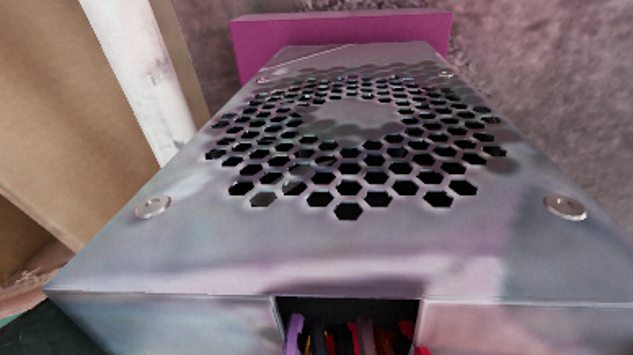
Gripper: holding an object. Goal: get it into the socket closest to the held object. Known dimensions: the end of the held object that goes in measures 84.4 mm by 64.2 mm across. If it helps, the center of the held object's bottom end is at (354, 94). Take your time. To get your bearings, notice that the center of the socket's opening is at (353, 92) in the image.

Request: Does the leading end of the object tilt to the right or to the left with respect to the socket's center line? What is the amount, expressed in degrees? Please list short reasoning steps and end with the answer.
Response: Leading end at (354, 94)
50 mm back along its center line: (353, 132)
If it were straight, that would be at (362, 130)
The difference has a component of 8.4 px to the left
At about 2.05 px/mm, that's 8.4 / 2.05 = 4.1 mm
Its rear end leans asin(4.1 / 50) = 5° that way, so its leading end points to the right
So: 5° right
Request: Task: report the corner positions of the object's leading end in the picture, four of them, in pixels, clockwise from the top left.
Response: (283, 46), (425, 40), (415, 136), (296, 138)
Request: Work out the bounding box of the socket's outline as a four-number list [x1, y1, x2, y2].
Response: [285, 40, 421, 136]
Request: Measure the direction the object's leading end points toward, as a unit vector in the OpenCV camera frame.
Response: [0.05, -0.52, 0.85]
